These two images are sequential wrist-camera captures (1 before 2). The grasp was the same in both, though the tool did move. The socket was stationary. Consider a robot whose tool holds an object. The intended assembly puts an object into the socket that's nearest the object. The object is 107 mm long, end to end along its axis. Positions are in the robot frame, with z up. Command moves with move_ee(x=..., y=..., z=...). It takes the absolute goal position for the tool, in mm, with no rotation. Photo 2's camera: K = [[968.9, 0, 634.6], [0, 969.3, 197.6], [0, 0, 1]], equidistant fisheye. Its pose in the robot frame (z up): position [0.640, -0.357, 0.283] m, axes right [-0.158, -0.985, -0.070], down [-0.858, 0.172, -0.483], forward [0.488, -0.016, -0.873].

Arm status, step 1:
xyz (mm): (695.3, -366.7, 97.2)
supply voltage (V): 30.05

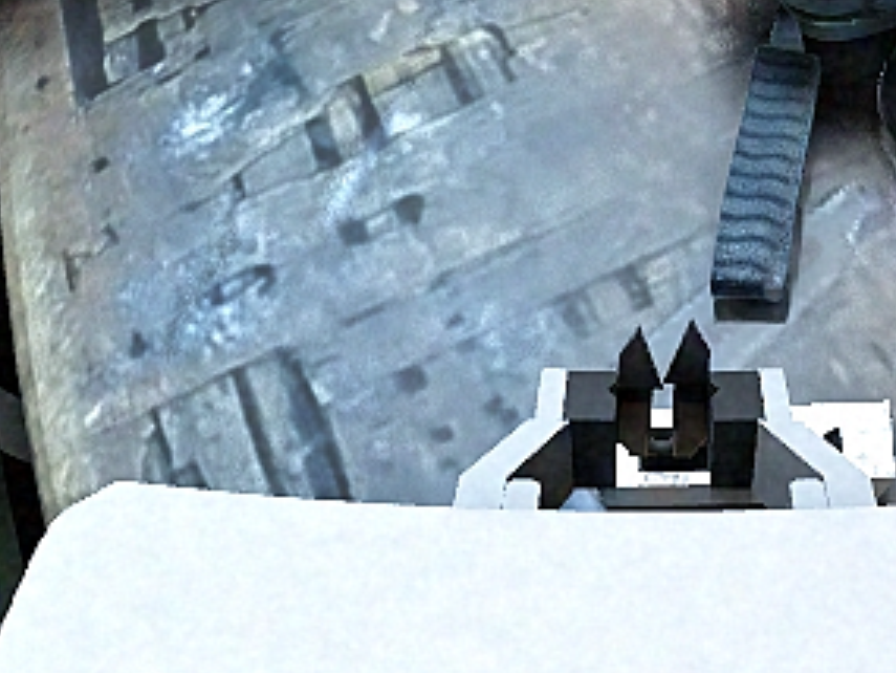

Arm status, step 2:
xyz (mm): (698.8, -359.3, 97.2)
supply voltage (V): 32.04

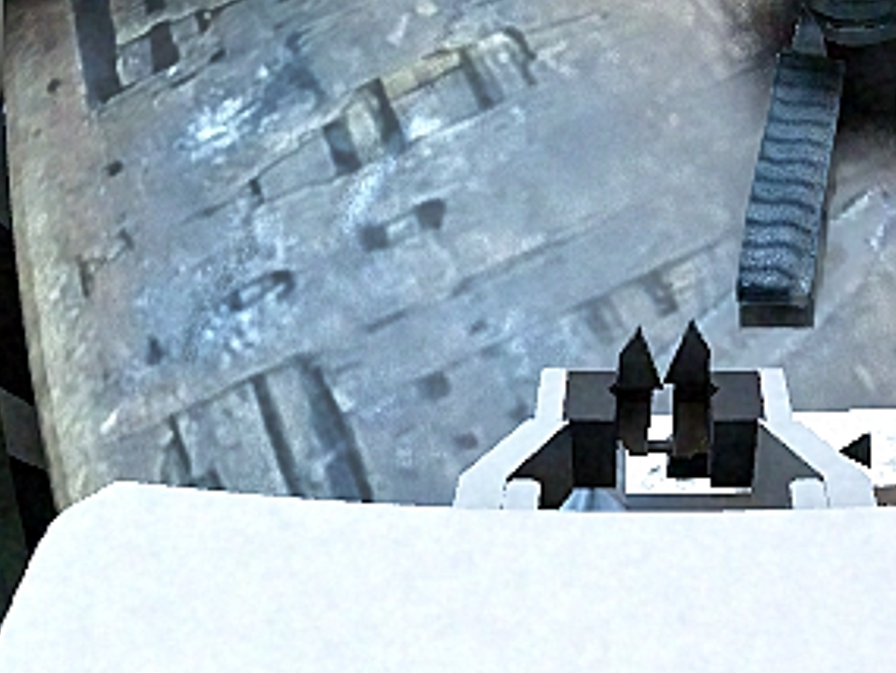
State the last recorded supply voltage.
32.04 V
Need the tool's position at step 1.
(695.3, -366.7, 97.2)
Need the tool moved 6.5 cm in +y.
move_ee(x=698.8, y=-294.3, z=97.2)
